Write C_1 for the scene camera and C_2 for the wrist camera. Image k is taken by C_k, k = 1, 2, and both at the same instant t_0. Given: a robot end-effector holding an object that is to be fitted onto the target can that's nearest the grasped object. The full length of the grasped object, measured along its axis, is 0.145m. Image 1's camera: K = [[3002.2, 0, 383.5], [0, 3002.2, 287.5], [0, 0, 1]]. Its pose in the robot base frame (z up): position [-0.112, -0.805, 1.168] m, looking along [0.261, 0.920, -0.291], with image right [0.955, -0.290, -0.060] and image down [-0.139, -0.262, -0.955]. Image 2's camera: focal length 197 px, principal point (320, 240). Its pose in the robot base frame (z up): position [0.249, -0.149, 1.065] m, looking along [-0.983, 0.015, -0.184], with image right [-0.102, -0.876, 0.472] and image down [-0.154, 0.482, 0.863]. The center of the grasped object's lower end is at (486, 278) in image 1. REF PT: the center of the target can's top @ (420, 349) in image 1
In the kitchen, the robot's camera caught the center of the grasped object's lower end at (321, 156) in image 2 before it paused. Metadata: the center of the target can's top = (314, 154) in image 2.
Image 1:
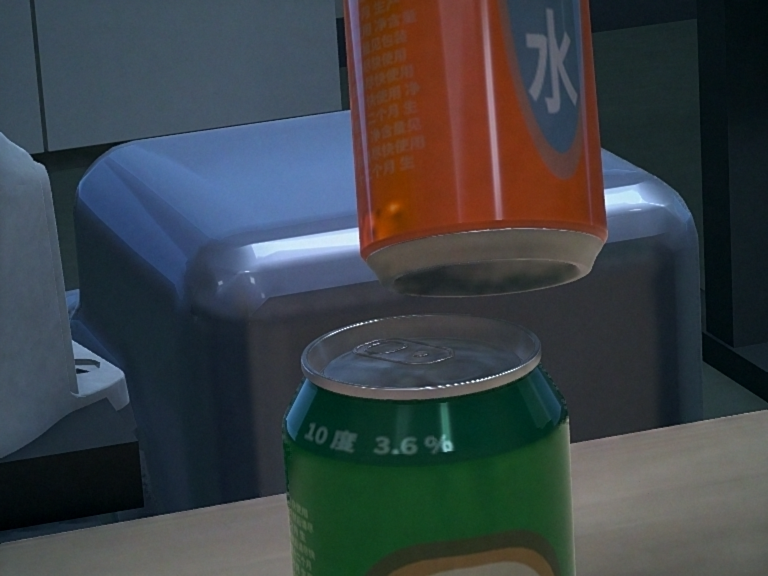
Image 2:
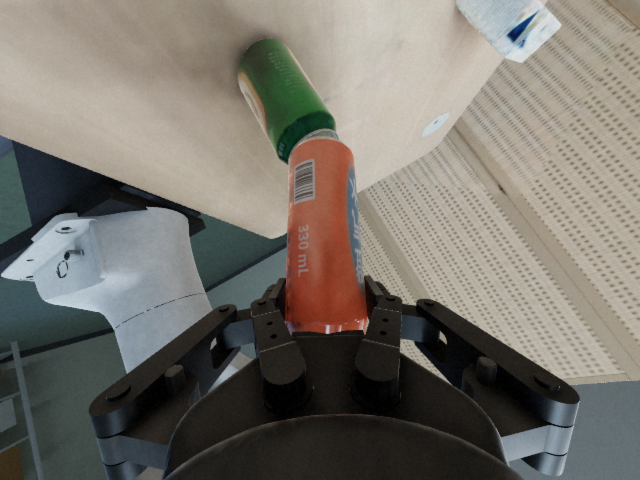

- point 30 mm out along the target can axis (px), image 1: (413, 222)
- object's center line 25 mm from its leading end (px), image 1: (478, 171)
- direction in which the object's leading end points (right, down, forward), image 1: [0.07, 0.98, -0.18]
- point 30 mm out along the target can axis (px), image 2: (329, 179)
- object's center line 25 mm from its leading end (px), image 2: (321, 181)
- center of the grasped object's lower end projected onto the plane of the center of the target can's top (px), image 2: (313, 143)
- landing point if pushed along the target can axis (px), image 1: (489, 340)
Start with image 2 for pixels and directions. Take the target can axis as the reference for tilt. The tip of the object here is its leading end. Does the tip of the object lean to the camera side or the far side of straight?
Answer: It leans to the far side, by 13°.
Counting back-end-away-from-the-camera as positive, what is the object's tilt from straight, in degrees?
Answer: -13 degrees
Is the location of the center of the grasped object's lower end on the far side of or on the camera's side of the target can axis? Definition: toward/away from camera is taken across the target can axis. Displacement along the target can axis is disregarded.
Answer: camera's side
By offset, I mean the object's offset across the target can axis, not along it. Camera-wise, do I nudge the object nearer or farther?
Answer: farther
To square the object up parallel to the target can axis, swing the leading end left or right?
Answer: left
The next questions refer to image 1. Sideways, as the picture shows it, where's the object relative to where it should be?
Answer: Too far right
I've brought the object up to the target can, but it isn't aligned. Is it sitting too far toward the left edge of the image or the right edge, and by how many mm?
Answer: The right edge, 16 mm
